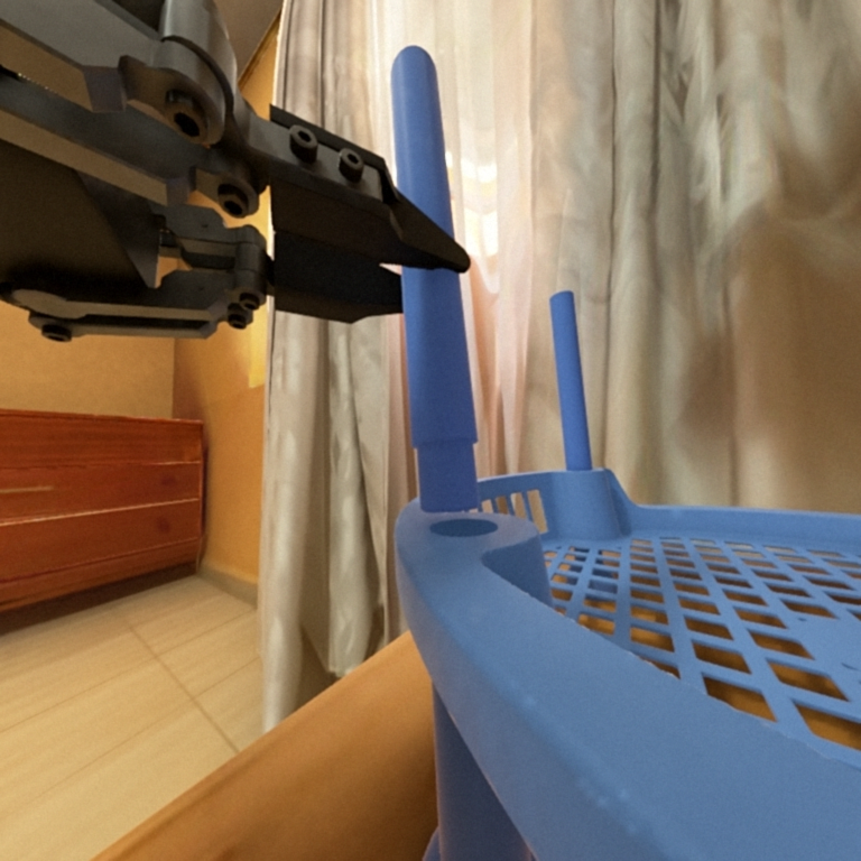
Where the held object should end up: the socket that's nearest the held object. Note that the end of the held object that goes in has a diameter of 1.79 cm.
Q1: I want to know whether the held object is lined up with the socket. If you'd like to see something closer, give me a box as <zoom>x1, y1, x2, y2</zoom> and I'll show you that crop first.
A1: <zoom>300, 230, 670, 600</zoom>
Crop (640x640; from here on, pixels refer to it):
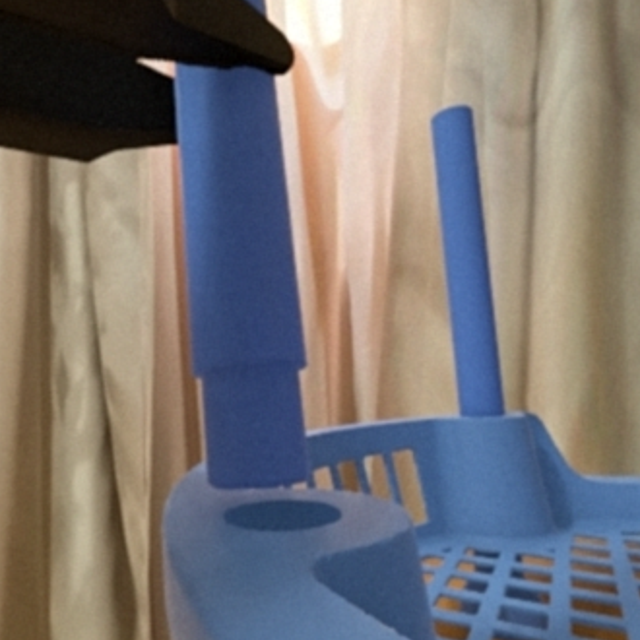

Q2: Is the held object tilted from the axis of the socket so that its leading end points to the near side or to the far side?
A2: near side

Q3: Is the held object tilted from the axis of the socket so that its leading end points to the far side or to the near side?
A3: near side

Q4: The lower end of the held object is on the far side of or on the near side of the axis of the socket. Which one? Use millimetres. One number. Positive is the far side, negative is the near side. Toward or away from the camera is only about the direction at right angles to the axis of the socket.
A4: +6.4

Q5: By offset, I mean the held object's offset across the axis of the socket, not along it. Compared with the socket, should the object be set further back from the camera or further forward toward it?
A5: Further forward
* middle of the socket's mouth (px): (281, 513)
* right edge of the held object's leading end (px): (311, 481)
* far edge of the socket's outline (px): (279, 500)
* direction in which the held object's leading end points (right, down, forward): [0.07, 0.97, -0.22]
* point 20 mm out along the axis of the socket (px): (273, 388)
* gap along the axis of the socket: 3.4 mm
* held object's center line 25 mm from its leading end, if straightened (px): (250, 342)
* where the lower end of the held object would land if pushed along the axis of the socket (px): (260, 504)
